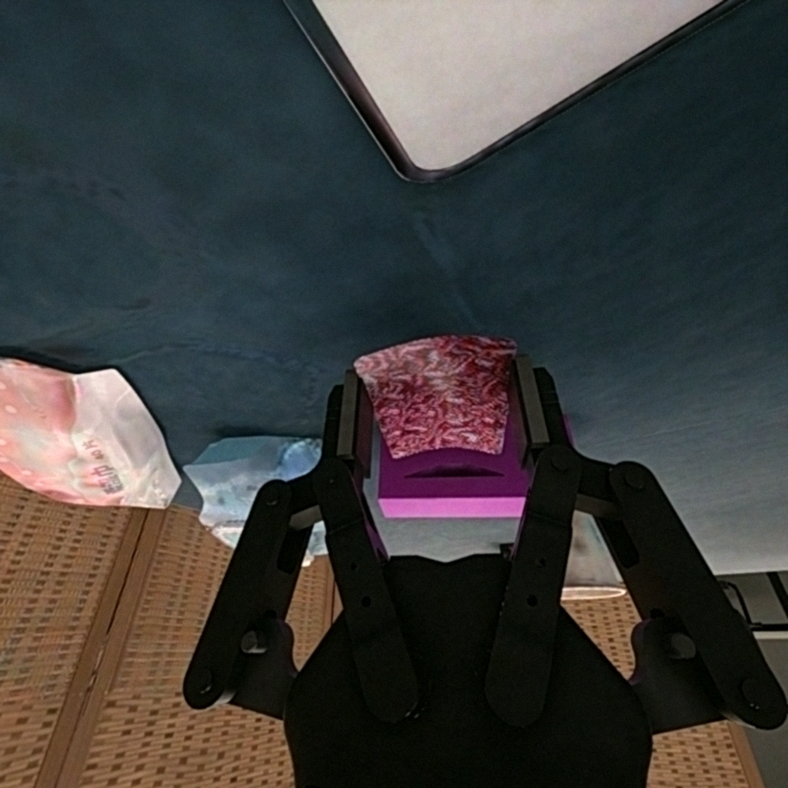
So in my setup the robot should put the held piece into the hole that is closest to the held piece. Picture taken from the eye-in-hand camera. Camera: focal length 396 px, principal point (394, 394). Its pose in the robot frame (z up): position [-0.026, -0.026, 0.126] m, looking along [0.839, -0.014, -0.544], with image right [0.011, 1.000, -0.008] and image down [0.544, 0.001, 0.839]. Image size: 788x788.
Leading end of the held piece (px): (446, 451)
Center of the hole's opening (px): (453, 470)
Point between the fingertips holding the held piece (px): (436, 381)
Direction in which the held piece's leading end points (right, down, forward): [0.16, 0.54, 0.82]
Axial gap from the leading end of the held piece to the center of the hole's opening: 31 mm
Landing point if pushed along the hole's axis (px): (445, 473)
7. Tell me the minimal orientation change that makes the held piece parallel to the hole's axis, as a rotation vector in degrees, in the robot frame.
[0, 0, -4]
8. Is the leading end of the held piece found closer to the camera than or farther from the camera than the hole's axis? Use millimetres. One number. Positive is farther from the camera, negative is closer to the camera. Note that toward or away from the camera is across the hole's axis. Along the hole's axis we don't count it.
-3
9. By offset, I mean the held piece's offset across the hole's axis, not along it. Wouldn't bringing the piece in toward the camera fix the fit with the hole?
No
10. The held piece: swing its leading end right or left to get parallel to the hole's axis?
Left
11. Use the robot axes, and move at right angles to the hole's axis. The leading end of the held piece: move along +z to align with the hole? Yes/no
No
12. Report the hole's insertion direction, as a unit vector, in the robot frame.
[1.00, 0.09, 0.00]
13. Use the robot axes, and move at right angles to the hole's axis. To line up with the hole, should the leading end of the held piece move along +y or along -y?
+y
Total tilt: 4°
